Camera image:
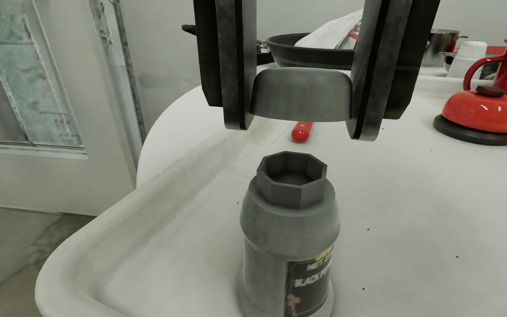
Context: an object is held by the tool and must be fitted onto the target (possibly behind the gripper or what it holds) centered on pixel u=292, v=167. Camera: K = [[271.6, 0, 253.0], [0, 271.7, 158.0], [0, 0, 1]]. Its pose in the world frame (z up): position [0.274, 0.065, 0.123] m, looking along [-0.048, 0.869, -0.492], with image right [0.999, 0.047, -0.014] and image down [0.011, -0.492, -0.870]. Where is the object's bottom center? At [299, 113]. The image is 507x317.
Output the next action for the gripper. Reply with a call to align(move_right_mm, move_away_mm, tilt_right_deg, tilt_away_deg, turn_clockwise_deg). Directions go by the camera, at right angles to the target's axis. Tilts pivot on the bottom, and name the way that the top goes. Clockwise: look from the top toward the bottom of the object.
align(-1.0, 1.5, -1, -13, 0)
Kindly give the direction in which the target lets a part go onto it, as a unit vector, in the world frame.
[0.00, 0.00, -1.00]
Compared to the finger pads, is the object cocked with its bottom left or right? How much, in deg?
0°
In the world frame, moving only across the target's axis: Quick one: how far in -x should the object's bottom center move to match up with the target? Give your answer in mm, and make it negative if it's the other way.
1
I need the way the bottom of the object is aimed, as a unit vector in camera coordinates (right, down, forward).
[-0.04, 0.96, 0.29]
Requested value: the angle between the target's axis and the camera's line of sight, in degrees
59
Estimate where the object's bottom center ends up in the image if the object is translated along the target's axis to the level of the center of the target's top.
[295, 169]
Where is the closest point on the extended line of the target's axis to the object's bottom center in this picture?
[296, 111]
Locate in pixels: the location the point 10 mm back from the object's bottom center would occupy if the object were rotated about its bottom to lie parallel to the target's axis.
[301, 80]
